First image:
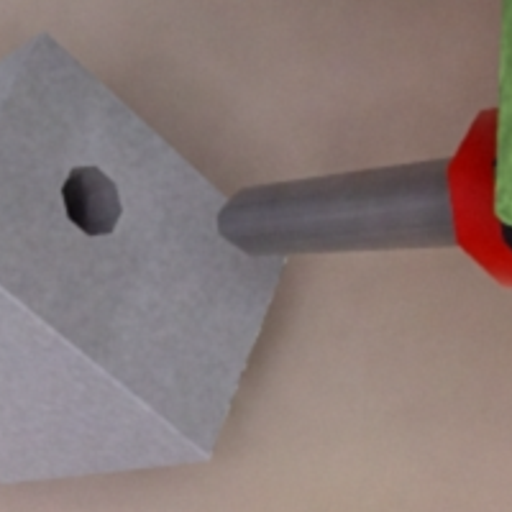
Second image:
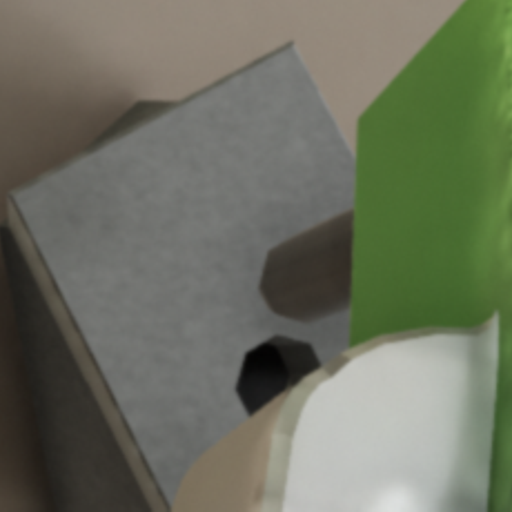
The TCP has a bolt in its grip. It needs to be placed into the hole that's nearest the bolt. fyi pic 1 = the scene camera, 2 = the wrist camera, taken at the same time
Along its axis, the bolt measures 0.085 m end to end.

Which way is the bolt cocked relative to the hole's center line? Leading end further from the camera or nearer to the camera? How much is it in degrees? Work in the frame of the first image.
further, 14 deg

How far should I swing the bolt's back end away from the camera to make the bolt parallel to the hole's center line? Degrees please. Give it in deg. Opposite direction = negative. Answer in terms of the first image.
14

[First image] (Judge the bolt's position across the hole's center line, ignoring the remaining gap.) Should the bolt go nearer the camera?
Yes

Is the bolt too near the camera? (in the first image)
No

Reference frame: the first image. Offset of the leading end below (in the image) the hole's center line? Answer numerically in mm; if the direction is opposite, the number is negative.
9

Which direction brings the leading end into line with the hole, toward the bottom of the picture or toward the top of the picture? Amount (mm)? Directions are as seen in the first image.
up, 9 mm

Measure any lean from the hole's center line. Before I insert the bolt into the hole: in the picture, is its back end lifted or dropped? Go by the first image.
Dropped

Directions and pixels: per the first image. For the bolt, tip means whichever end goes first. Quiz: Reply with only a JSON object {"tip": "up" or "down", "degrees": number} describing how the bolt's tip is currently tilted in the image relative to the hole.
{"tip": "up", "degrees": 8}
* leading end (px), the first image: (233, 222)
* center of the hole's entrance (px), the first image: (92, 200)
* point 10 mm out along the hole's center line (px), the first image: (141, 178)
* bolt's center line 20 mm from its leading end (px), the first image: (347, 211)
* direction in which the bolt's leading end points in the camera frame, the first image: [-0.36, 0.02, 0.93]
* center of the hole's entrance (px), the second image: (281, 382)
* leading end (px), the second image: (282, 286)
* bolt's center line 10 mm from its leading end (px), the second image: (321, 270)
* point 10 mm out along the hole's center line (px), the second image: (295, 383)
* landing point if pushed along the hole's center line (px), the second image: (258, 293)
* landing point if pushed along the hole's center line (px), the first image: (136, 257)
